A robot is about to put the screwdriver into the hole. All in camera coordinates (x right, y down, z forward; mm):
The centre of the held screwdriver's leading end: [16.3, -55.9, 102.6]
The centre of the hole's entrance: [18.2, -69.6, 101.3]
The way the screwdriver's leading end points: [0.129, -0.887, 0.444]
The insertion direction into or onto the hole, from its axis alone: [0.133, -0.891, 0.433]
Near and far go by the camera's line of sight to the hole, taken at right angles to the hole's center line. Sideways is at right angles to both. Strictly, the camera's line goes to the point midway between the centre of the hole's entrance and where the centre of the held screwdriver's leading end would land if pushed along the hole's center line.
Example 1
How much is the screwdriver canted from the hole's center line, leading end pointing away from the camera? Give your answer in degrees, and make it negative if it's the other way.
0.7

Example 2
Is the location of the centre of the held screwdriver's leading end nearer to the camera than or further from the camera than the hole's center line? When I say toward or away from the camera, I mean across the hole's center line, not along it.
further

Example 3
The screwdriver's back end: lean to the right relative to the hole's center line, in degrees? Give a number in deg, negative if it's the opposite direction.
0.3

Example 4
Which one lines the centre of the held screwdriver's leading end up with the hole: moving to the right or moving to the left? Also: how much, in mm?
right, 1 mm
